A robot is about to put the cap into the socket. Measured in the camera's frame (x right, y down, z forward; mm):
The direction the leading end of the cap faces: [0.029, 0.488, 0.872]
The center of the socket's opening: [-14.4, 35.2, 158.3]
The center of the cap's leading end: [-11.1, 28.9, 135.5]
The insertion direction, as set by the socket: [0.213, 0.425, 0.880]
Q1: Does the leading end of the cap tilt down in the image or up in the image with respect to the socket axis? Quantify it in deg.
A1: Down, 3 deg
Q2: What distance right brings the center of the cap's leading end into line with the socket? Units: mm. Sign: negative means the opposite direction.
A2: -8
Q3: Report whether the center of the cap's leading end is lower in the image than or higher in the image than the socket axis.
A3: Lower
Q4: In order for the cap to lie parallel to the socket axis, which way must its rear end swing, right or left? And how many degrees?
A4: Left, 11 deg
